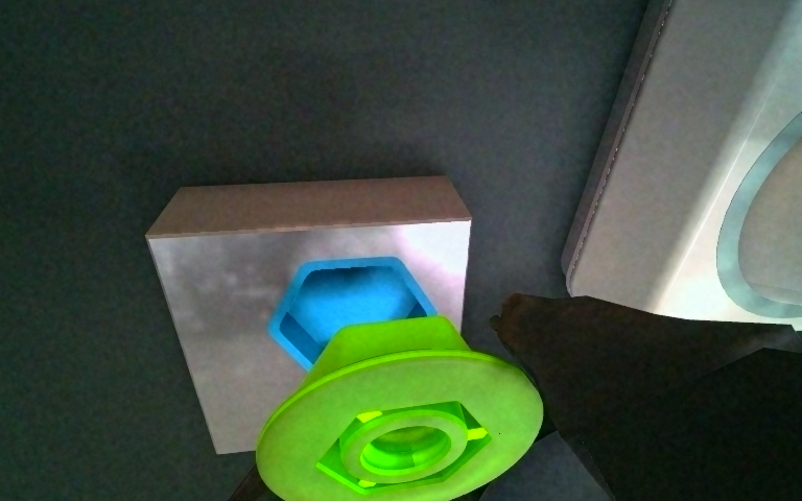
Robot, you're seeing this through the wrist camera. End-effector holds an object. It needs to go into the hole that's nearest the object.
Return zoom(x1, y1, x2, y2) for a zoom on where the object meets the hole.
zoom(230, 141, 590, 501)
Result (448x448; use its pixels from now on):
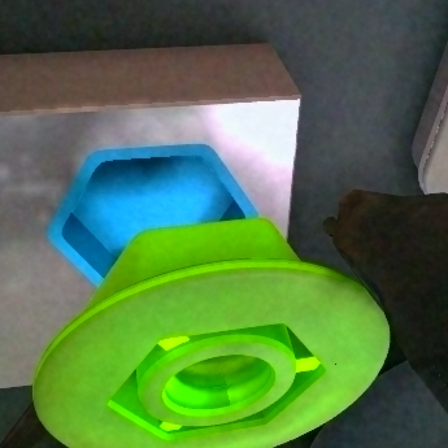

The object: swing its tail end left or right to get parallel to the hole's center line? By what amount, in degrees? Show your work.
Leading end at (201, 291)
10 mm back along its center line: (216, 369)
If it were straight, that would be at (213, 363)
The difference has a component of 3.1 px right
At about 9.59 px/mm, that's 3.1 / 9.59 = 0.3 mm
Its tail end leans asin(0.3 / 10) = 2° that way, so its leading end points left
=> 2 deg left

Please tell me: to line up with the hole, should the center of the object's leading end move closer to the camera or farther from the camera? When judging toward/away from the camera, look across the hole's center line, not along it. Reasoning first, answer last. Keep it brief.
Leading end at (201, 291), hole at (155, 226)
Gap along the axis ≈ 19.1 mm
Pushed straight in, it lands at (187, 195)
Its miss has a component of 27.3 px closer to the camera
Scale that way ≈ 5.25 px/mm
Offset = 27.3 / 5.25 = 5.2 mm
=> farther

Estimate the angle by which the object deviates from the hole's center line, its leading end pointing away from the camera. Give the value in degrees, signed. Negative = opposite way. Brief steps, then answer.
If it were straight, the object would be seen about 47° from end-on
It's seen about 54° from end-on
Its tail end leans 54 - 47 = 7° farther from the camera, so its leading end points closer to the camera
=> -7
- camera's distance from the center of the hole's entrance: 8.6 cm
